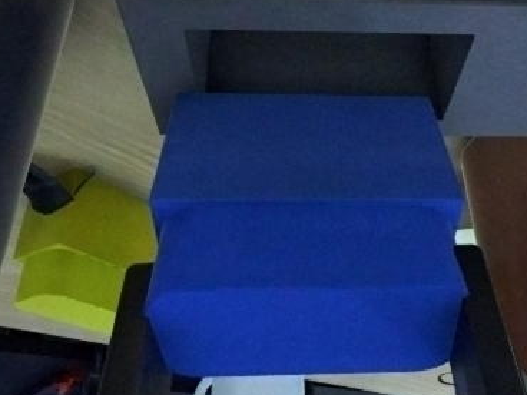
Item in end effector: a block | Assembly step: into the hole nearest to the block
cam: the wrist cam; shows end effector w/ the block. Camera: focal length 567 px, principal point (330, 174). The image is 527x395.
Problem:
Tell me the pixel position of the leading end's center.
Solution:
(303, 144)

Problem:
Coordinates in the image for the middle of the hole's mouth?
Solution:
(328, 80)

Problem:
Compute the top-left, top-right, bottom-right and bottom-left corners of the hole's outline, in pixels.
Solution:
(183, 29), (475, 34), (442, 120), (202, 119)

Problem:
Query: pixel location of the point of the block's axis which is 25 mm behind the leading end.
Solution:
(306, 210)

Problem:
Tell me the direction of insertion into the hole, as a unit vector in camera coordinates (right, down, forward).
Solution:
[-0.04, -0.85, 0.52]

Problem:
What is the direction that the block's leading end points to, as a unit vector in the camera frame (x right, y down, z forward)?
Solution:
[-0.06, -0.65, 0.76]

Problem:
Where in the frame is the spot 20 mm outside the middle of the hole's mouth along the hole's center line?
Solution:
(331, 149)

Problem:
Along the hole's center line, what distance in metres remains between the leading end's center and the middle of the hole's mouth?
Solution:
0.006 m

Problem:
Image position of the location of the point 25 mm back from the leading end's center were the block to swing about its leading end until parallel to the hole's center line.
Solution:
(305, 230)

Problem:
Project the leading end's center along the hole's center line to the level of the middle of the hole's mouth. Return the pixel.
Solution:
(303, 127)

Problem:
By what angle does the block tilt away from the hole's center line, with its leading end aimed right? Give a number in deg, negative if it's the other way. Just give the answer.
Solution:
-1

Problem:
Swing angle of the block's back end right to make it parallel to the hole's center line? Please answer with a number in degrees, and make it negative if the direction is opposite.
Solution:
-1

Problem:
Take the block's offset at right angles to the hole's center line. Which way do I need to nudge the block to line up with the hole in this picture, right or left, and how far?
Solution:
Right, 7 mm

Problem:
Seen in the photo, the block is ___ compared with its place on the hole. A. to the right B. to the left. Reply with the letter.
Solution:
B

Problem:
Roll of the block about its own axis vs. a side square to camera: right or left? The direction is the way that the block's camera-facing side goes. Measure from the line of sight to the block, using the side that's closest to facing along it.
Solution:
Right

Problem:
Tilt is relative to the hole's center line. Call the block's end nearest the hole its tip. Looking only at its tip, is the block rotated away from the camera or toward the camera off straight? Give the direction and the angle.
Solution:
Away from the camera, 18°

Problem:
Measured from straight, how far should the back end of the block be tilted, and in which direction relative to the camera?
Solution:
18°, away from the camera

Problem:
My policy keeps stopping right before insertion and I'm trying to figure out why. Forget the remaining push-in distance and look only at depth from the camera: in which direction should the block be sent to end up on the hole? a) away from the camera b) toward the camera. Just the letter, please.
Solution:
b

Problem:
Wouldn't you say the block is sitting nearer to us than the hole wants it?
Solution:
No

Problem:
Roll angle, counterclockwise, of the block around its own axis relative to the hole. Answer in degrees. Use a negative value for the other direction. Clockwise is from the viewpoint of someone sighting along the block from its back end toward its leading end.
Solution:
-1

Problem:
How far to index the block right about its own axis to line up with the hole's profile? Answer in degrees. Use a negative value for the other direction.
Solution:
-1

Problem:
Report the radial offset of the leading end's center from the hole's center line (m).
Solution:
0.020
